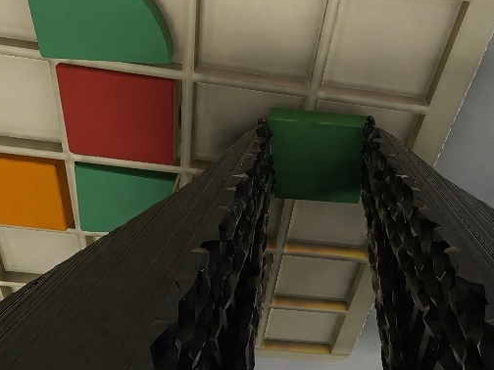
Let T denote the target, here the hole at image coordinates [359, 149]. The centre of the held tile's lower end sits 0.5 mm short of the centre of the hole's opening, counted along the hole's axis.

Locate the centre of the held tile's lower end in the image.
(316, 151)
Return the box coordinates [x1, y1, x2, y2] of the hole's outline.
[299, 98, 426, 193]
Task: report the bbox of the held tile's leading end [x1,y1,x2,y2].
[264, 106, 374, 191]
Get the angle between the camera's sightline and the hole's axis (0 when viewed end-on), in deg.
41
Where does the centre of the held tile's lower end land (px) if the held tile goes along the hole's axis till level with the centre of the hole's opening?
(316, 150)
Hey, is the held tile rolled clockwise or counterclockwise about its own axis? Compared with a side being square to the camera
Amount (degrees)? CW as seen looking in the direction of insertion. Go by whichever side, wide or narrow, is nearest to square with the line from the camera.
8° clockwise
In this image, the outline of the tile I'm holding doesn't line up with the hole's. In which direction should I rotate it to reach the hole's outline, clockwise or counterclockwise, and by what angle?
Clockwise, 4°.
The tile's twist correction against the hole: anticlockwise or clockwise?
The twist correction is clockwise.
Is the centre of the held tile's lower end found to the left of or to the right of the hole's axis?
left
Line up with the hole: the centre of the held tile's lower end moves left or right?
right
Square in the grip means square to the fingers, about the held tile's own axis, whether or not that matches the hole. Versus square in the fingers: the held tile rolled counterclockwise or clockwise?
clockwise
